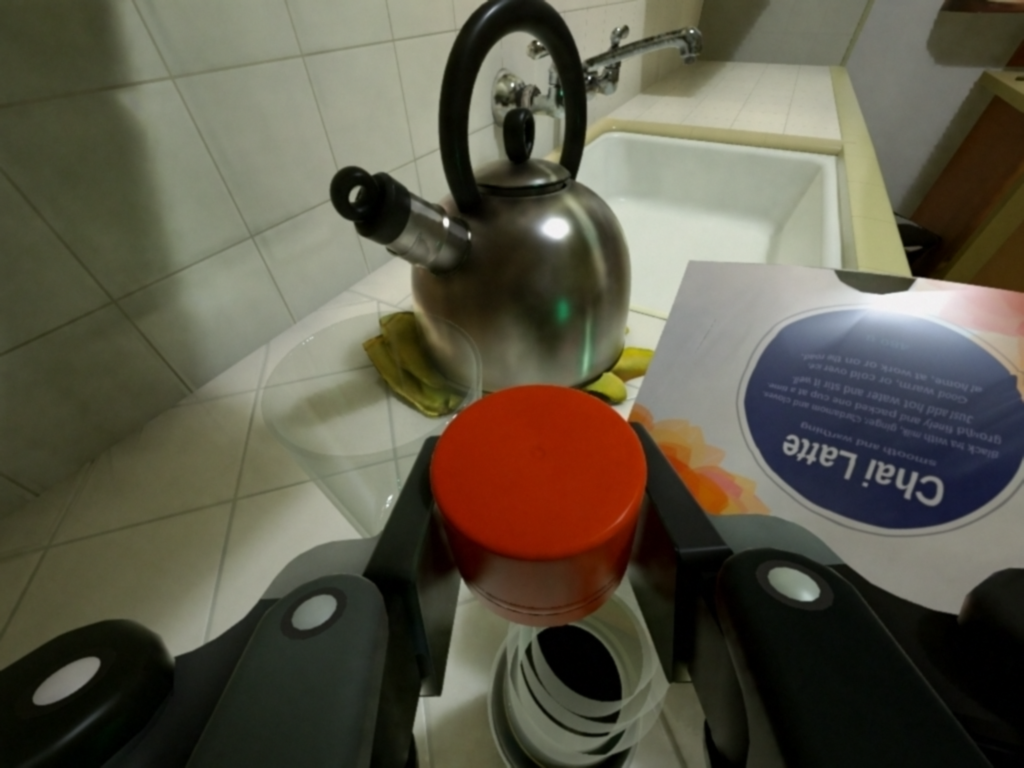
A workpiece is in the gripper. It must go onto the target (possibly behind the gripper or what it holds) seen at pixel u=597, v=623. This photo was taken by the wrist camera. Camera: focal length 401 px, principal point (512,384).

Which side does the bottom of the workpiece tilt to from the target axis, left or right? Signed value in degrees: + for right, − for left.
4.4
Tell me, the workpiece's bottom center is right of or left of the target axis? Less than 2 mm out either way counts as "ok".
Left
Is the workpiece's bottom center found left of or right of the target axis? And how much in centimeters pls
Left, 1.29 cm
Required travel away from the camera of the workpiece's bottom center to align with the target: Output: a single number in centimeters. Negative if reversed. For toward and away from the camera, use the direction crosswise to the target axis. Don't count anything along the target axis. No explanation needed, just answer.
-0.99
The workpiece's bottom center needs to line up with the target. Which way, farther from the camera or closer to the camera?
Closer
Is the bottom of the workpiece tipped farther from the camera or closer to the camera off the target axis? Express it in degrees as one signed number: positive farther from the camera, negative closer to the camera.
-2.6
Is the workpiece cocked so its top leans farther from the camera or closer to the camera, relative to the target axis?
Farther
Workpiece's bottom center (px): (540,531)
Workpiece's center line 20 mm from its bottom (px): (536,463)
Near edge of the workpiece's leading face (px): (513,623)
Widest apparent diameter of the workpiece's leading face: 176 px
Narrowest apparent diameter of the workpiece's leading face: 166 px
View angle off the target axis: 16.8°
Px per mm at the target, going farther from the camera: 6.4
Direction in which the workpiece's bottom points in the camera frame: [0.08, 0.75, 0.66]
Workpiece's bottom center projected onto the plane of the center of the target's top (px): (539,545)
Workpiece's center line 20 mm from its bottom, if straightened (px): (544,470)
